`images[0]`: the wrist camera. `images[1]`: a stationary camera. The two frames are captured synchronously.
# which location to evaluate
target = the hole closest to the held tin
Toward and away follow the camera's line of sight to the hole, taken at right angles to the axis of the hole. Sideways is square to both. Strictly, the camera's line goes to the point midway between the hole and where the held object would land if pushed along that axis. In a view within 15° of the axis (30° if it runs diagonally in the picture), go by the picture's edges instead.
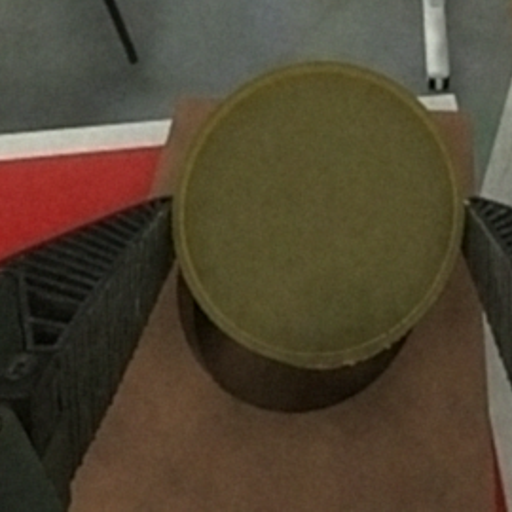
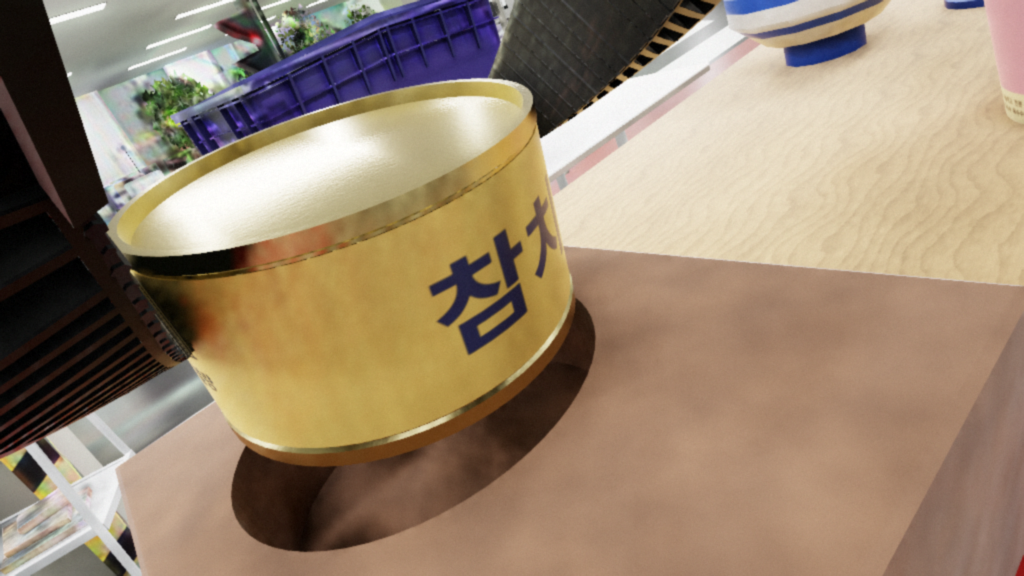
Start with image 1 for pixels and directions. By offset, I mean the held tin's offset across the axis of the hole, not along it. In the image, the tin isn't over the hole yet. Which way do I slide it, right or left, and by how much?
Left, 9.7 mm
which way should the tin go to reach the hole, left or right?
left
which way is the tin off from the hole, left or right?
right
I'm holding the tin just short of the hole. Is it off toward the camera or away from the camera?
It's off away from the camera.
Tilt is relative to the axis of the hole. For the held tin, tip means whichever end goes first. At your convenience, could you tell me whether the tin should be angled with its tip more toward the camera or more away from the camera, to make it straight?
Toward
